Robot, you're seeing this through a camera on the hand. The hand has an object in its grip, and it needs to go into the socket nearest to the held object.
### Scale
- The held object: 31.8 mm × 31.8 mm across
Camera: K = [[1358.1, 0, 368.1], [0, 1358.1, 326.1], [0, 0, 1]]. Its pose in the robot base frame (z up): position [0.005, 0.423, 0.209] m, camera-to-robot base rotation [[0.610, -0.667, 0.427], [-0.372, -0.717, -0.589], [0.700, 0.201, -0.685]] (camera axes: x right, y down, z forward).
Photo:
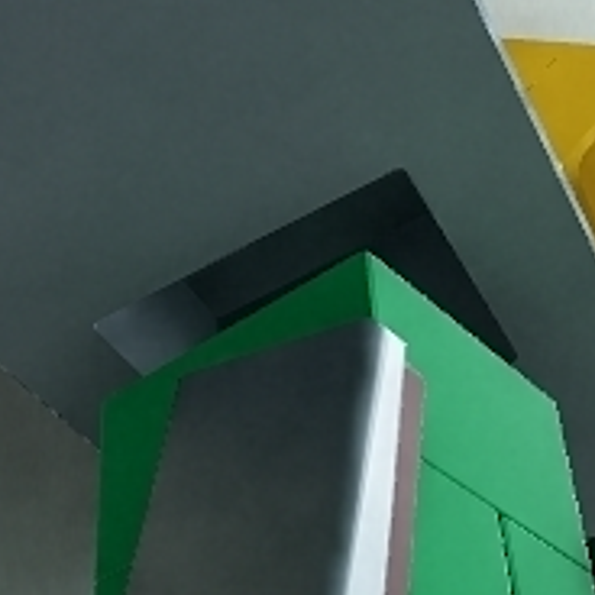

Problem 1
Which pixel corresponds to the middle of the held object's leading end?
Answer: (334,402)

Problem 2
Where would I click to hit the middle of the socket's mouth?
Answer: (320,342)

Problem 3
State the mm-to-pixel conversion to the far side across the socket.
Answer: 6.5

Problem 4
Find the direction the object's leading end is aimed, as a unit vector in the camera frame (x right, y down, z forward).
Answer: [-0.09, -0.78, 0.62]

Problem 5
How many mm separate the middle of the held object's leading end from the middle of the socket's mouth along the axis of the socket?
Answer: 7.6 mm

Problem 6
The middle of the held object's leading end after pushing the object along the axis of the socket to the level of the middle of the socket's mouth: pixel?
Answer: (318,345)

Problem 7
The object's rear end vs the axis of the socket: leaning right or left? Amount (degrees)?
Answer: Left, 9°

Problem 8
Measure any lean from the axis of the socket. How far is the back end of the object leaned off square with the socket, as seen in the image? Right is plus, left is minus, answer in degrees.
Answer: -9°

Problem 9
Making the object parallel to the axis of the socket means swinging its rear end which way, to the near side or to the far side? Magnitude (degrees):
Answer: Near side, 2°

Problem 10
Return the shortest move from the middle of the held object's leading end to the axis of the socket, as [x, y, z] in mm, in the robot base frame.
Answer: [0.2, 0.3, 0.2]

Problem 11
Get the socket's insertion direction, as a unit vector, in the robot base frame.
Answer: [0.62, 0.21, -0.76]

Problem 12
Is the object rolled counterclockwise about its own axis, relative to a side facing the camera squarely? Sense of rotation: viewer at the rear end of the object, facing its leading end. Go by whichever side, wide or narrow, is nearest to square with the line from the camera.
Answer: Yes

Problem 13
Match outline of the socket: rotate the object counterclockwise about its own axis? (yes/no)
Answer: No

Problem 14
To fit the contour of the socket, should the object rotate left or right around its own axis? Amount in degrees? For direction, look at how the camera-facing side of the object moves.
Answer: Right, 14°
